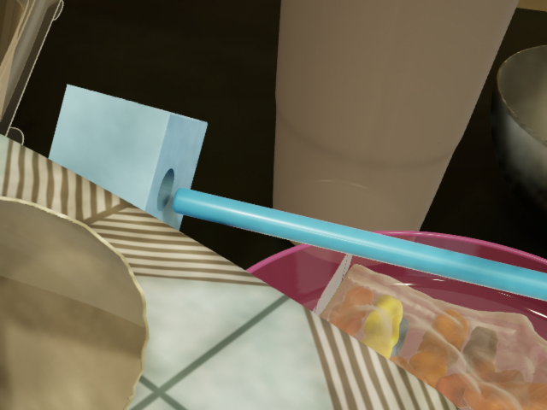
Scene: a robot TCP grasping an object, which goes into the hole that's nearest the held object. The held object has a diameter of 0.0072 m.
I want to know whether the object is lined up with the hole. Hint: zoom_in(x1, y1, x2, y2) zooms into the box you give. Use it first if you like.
zoom_in(120, 110, 290, 280)
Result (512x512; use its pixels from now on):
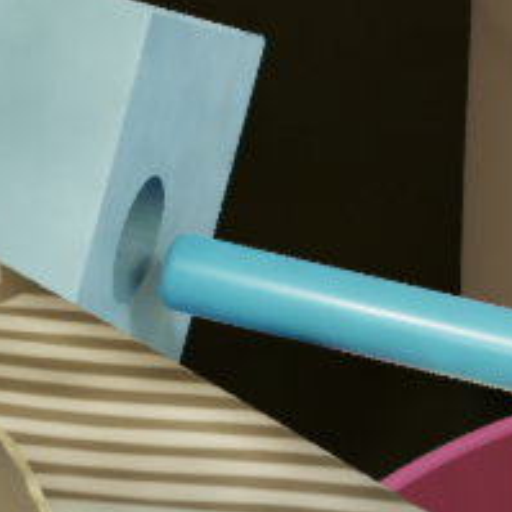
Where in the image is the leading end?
[166, 268]
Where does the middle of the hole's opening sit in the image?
[138, 240]
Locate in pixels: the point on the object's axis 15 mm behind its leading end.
[325, 306]
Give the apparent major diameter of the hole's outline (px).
134
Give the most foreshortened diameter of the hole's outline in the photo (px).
37
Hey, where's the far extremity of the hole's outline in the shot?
[156, 245]
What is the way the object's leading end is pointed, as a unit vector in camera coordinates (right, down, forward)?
[-0.97, -0.23, 0.08]
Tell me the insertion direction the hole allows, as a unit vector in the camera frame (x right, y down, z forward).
[-0.95, -0.27, 0.15]
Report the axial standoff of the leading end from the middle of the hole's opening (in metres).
0.0029
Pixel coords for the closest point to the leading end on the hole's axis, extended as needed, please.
[169, 248]
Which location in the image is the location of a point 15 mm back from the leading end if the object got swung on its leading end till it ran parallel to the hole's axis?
[321, 314]
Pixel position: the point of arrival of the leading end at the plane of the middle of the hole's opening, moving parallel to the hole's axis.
[136, 259]
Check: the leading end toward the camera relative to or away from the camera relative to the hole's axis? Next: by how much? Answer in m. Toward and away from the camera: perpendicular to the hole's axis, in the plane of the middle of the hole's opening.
0.0012 m away
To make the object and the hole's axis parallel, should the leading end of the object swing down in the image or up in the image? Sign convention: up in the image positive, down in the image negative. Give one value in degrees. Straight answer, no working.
+3.0
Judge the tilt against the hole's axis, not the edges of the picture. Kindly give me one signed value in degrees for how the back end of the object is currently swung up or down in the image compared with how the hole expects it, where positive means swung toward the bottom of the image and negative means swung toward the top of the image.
-3.0°
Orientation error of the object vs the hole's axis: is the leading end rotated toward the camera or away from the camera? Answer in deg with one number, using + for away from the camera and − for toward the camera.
-4.1
